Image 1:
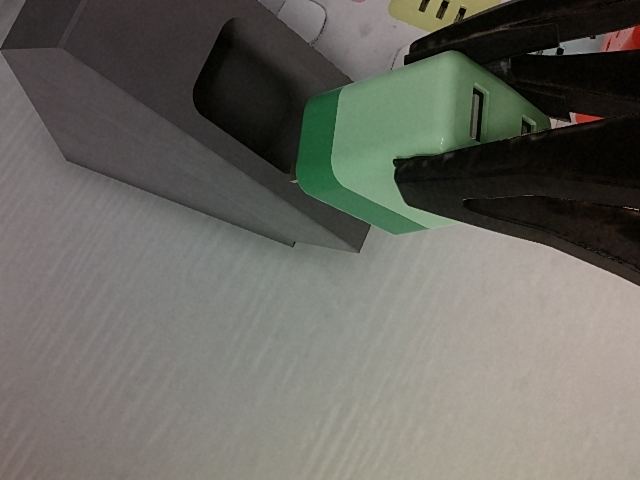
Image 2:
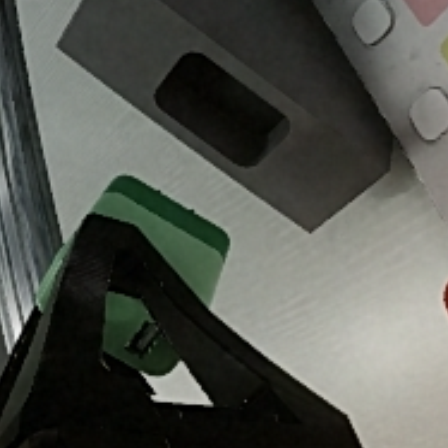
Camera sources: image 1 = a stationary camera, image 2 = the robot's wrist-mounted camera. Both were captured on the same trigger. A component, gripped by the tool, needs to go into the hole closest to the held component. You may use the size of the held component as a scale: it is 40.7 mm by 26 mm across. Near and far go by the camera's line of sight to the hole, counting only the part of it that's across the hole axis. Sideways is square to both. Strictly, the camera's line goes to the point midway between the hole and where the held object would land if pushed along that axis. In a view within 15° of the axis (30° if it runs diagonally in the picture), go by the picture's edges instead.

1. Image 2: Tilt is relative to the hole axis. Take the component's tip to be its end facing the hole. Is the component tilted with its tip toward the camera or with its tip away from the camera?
It's tilted 15° with its tip away from the camera.

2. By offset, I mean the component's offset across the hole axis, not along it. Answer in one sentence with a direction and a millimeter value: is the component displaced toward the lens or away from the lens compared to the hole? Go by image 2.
It is displaced 21.9 mm away from the lens.

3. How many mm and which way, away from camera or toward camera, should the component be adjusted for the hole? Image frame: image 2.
21.9 mm toward the camera.

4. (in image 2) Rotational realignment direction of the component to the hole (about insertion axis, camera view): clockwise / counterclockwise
clockwise

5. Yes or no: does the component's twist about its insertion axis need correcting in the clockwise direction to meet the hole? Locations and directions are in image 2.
Yes

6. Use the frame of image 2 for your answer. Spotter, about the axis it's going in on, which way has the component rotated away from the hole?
Counterclockwise

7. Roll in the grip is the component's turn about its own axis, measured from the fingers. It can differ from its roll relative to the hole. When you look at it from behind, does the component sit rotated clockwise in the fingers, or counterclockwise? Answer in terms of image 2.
counterclockwise

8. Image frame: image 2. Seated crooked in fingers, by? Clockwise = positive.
-2°
